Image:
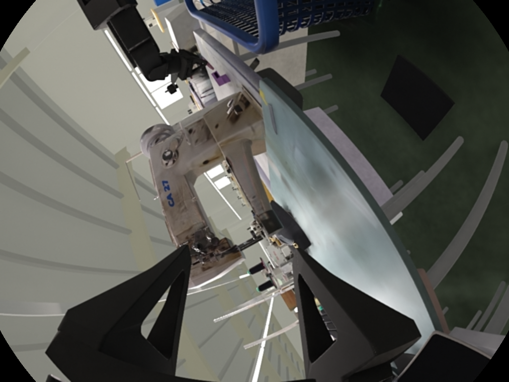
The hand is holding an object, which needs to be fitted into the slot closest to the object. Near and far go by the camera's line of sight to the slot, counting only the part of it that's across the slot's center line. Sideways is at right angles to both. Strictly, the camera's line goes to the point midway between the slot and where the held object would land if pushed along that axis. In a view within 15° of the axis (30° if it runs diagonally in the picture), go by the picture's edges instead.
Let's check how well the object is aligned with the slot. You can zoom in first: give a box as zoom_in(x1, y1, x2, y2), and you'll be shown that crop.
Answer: zoom_in(160, 20, 260, 120)
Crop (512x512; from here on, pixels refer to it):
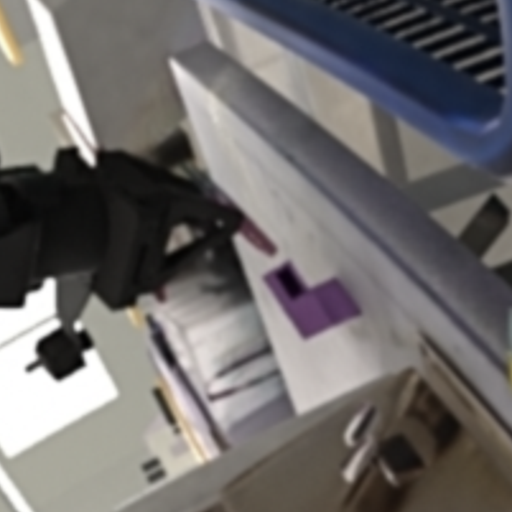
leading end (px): (268, 250)
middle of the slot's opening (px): (289, 282)
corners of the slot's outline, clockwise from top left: (276, 274), (288, 267), (303, 290), (291, 298)
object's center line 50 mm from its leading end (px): (231, 212)
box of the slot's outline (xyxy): [276, 267, 303, 298]
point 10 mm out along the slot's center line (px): (284, 274)
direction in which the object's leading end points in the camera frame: [0.30, 0.00, 0.95]

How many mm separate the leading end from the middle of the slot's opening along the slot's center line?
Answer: Can't tell exactly from this far: roughly 0 to 47 mm. A closer look would help.
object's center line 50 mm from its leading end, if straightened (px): (238, 204)
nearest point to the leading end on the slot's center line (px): (270, 252)
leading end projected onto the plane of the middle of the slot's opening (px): (288, 280)

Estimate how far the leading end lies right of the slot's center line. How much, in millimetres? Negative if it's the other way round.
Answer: 0

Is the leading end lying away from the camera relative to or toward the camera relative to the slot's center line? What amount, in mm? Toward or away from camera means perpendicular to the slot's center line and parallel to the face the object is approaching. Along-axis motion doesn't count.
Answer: Can't tell exactly from this view: probably between 3 mm toward and 9 mm away. A closer look or another angle would help.

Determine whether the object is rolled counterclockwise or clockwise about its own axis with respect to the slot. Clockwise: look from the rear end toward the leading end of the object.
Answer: counterclockwise

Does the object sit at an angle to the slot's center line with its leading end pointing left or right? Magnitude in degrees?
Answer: right, 7°

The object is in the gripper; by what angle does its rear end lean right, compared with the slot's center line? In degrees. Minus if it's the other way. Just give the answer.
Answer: -7
